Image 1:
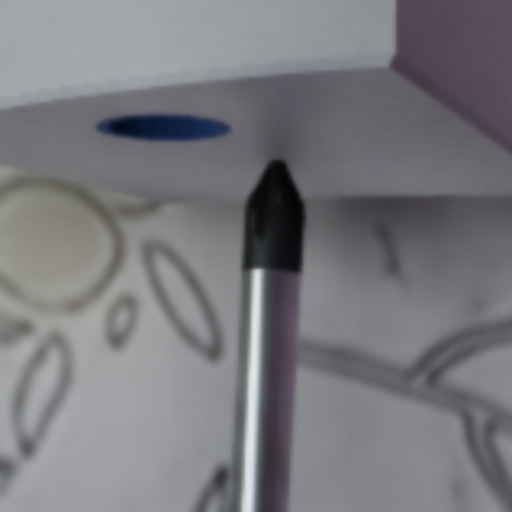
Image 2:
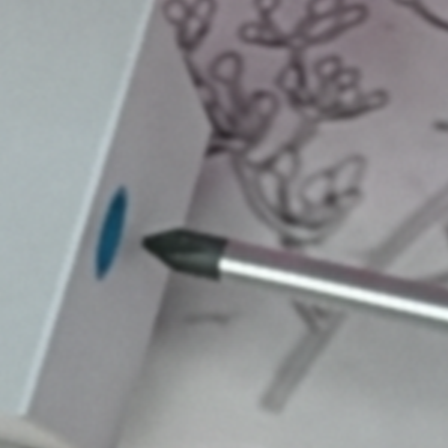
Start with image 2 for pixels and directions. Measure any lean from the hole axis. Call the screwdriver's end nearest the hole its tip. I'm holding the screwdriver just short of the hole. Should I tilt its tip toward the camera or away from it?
Toward the camera.
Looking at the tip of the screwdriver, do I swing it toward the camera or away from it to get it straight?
Toward
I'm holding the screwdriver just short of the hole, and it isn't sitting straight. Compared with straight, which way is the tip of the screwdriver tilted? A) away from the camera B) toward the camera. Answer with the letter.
A
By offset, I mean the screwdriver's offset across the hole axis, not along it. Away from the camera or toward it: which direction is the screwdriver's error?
Away from the camera.
